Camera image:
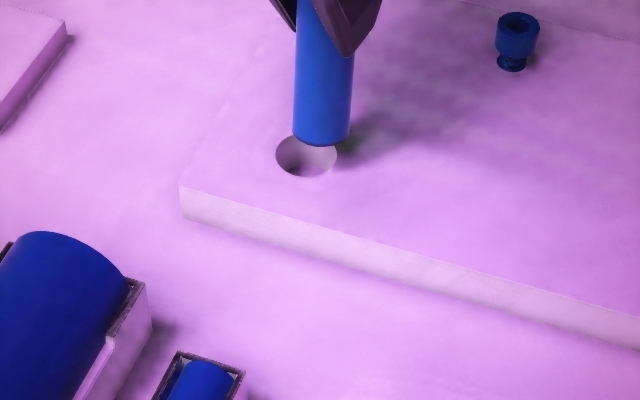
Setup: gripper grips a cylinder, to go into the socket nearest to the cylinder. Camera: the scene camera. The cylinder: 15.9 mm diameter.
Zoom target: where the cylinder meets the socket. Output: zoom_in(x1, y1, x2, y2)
zoom_in(190, 0, 450, 260)
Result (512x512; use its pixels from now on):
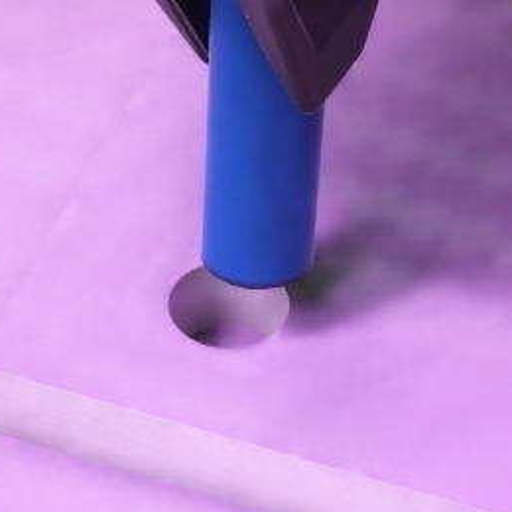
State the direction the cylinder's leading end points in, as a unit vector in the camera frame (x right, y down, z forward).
[-0.05, 0.79, 0.61]
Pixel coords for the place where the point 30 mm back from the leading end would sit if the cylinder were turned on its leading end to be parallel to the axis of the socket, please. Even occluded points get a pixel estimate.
[259, 98]
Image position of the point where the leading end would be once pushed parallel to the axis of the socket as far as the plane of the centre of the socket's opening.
[256, 304]
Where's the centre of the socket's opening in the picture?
[228, 303]
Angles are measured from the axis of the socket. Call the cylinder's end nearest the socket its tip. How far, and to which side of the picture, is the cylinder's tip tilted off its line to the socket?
2° to the left
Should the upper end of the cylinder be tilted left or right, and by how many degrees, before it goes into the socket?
Left, 2 degrees
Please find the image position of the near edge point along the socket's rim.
[227, 347]
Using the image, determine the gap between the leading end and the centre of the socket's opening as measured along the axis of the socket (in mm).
9.3 mm
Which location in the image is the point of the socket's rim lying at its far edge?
[229, 260]
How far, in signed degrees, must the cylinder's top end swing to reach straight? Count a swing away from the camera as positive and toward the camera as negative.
-11°
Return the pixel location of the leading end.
[257, 259]
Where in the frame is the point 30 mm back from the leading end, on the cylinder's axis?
[267, 74]
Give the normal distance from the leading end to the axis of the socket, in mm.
4.0 mm
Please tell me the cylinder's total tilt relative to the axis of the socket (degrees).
11°
